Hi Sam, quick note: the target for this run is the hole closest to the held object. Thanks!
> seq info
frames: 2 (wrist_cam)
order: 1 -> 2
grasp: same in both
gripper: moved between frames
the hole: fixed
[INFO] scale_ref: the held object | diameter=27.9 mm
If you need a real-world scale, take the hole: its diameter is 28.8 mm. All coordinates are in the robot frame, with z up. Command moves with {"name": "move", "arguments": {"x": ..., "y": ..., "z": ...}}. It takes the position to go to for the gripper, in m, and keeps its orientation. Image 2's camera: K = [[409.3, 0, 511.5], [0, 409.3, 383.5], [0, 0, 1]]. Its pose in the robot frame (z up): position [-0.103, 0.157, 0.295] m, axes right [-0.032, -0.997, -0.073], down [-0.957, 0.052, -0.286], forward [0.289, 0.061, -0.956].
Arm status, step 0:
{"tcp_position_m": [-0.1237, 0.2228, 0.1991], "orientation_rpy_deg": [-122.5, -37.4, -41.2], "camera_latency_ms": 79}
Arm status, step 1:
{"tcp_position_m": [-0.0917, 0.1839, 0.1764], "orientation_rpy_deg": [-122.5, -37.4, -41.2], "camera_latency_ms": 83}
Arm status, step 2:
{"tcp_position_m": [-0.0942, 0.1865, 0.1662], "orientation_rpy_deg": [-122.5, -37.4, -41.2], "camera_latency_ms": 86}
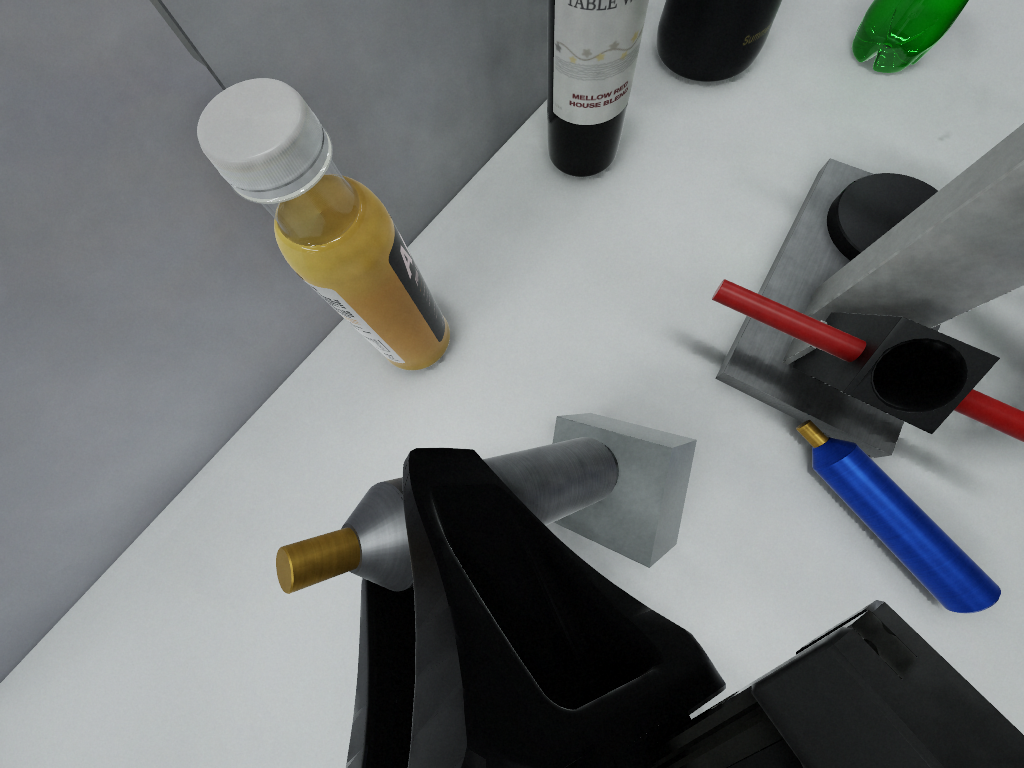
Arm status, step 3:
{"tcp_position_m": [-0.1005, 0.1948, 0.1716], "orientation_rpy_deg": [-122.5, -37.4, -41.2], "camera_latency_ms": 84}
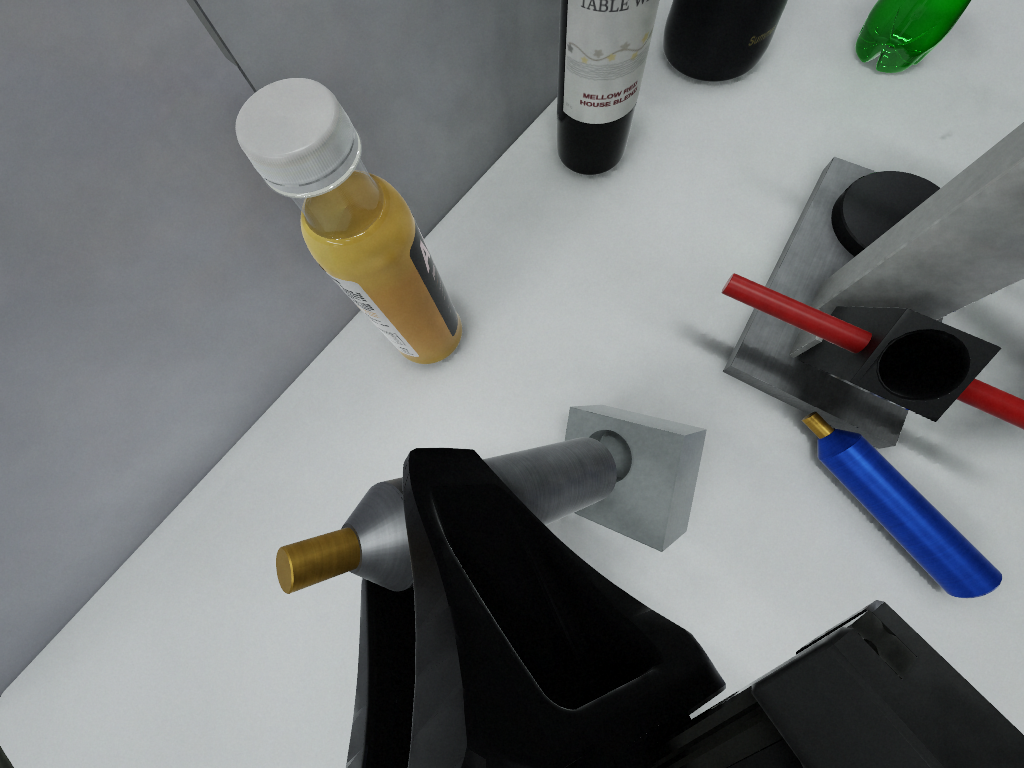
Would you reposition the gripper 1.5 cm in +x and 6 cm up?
{"name": "move", "arguments": {"x": -0.0855, "y": 0.1948, "z": 0.2316}}
